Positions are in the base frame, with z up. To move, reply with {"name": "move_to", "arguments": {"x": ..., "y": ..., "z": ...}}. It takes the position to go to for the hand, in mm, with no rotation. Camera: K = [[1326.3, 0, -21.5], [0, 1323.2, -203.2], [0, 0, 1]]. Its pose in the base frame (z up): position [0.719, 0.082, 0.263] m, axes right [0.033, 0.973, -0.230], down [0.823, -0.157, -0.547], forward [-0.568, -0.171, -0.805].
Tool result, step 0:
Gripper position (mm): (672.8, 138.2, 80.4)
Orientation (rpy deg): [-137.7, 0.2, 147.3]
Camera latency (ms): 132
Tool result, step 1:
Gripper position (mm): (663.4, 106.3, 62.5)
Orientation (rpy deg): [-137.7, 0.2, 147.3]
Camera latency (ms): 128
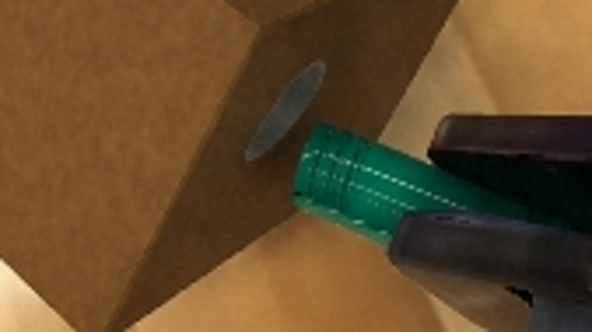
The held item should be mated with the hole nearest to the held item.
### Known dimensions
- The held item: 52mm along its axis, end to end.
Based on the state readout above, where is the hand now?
(663.4, 106.3, 62.5)
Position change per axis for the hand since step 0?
(-9.4, -31.9, -17.9)
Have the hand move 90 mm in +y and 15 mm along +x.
{"name": "move_to", "arguments": {"x": 678.4, "y": 196.3, "z": 62.5}}
